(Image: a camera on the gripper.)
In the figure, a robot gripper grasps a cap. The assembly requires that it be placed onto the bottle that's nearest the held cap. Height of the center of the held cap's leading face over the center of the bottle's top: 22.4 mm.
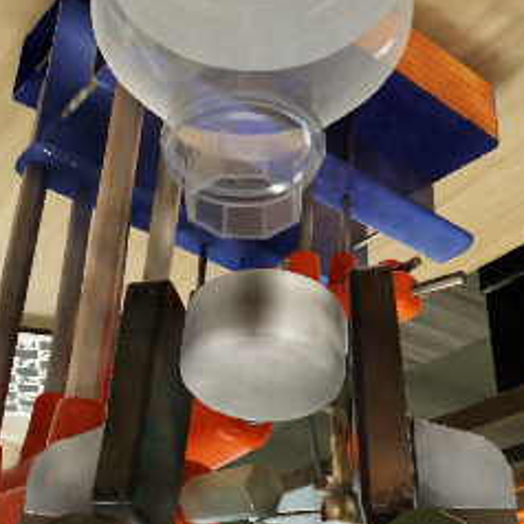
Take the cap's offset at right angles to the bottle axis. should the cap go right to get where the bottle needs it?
no

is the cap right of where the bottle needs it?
yes

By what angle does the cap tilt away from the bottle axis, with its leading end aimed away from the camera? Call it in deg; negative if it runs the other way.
10

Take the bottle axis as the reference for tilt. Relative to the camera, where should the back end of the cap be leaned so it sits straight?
Away from the camera

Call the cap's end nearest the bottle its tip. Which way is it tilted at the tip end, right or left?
right

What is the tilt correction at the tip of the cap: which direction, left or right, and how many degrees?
Left, 2°
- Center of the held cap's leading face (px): (265,321)
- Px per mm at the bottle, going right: 5.7
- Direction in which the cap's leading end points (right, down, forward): [0.10, -0.79, 0.60]
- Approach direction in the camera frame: [0.06, -0.89, 0.45]
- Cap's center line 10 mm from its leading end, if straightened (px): (263,378)
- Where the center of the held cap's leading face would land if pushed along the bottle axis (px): (267,207)
